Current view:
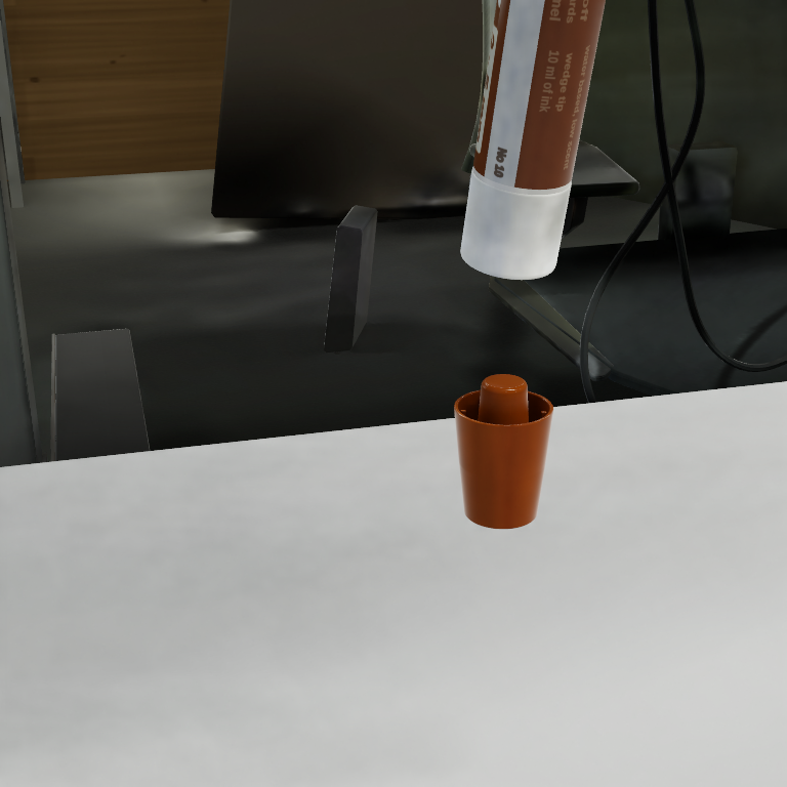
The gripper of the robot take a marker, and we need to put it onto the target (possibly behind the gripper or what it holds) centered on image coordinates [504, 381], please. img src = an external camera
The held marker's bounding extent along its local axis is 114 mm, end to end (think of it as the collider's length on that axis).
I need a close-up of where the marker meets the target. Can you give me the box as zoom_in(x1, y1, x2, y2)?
zoom_in(350, 0, 760, 410)
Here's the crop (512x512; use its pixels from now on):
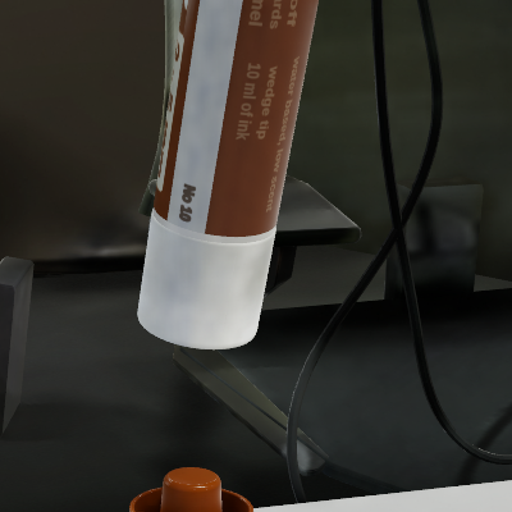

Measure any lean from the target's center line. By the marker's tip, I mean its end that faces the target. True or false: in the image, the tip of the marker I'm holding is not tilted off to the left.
False

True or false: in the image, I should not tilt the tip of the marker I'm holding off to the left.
True

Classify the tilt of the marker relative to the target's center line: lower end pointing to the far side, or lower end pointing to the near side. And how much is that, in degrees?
9° to the far side

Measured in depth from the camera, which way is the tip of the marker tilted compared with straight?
Away from the camera
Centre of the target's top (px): (192, 475)
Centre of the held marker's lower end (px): (196, 323)
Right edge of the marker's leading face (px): (256, 331)
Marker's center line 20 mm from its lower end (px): (218, 194)
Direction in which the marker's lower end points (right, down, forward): [-0.10, 0.85, 0.52]
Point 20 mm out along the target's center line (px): (195, 350)
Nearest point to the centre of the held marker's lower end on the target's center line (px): (196, 323)
